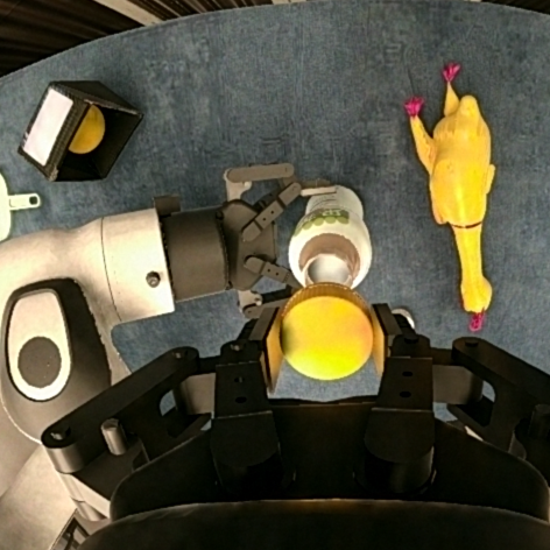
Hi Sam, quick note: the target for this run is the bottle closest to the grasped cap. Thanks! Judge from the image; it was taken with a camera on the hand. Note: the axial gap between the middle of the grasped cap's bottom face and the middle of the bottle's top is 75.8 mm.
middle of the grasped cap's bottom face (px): (326, 323)
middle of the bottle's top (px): (327, 278)
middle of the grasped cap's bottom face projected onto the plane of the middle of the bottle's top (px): (328, 265)
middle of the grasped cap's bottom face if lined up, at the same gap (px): (325, 339)
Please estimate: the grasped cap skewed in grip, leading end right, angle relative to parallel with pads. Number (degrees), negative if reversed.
0
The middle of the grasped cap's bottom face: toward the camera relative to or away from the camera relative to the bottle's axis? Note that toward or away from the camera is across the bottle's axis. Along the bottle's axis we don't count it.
toward
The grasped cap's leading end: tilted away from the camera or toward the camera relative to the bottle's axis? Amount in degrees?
away, 3°
